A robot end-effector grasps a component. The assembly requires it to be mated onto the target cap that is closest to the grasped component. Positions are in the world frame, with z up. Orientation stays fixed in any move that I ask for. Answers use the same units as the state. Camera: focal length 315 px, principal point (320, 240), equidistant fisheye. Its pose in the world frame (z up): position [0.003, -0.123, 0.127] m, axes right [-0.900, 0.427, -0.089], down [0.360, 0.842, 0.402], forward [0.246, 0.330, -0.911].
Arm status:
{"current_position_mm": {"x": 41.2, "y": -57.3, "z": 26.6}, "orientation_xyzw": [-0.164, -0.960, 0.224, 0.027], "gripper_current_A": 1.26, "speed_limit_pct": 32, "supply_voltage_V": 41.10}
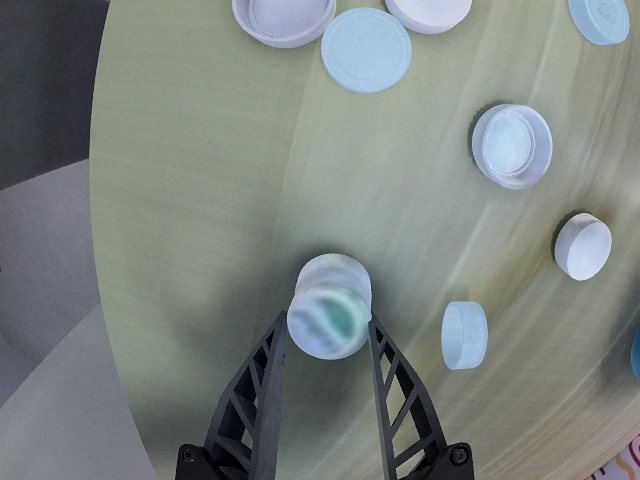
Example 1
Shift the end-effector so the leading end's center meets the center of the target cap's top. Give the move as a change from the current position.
{"x": 0.1, "y": 0.3, "z": -6.5}
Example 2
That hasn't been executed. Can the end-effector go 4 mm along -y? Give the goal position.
{"x": 41.2, "y": -61.3, "z": 26.6}
